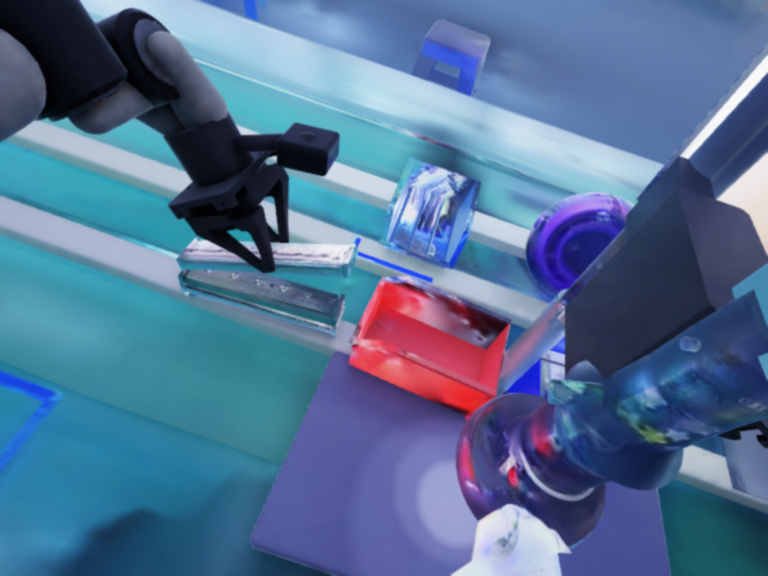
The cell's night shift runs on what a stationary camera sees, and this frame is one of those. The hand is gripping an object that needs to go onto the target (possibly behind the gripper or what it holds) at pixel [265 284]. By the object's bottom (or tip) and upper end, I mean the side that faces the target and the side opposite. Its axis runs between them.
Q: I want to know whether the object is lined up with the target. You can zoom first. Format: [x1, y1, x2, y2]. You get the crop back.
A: [120, 140, 410, 430]
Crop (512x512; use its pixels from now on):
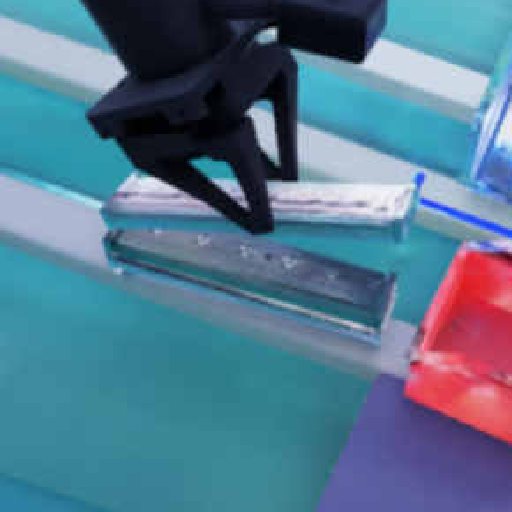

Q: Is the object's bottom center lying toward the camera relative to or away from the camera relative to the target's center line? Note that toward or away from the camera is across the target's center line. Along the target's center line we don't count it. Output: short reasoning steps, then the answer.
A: Bottom at [262, 214], target at [256, 255]
Gap along the axis ≈ 55.6 mm
Pushed straight on, it lands at [263, 269]
Its miss has a component of 14.1 px toward the camera
Scale that way ≈ 1.23 px/mm
Offset = 14.1 / 1.23 = 11.5 mm
=> Toward

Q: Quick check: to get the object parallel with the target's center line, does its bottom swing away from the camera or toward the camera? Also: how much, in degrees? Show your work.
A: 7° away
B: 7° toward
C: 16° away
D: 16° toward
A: If it were straight, the object would be seen about 40° from end-on
It's seen about 56° from end-on
Its upper end leans 56 - 40 = 16° away from the camera, so its bottom points toward the camera
=> C

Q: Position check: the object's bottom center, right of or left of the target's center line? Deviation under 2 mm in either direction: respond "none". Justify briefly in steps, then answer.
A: Bottom at [262, 214], target at [256, 255]
Gap along the axis ≈ 55.6 mm
Pushed straight on, it lands at [263, 269]
Its miss has a component of 6.3 px right
Scale that way ≈ 1.58 px/mm
Offset = 6.3 / 1.58 = 4.0 mm
=> Right

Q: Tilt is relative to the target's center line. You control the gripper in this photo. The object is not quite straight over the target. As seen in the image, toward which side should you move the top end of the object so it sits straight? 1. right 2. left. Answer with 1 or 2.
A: 1

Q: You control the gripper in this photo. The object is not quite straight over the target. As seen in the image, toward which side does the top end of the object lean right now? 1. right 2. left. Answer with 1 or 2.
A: 2
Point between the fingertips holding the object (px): [277, 211]
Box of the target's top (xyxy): [119, 201, 387, 311]
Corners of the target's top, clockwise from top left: [143, 201], [387, 272], [374, 311], [119, 237]
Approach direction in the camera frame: [-0.20, 0.60, 0.78]
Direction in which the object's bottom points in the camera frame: [0.10, 0.75, 0.65]
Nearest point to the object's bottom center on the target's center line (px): [255, 200]
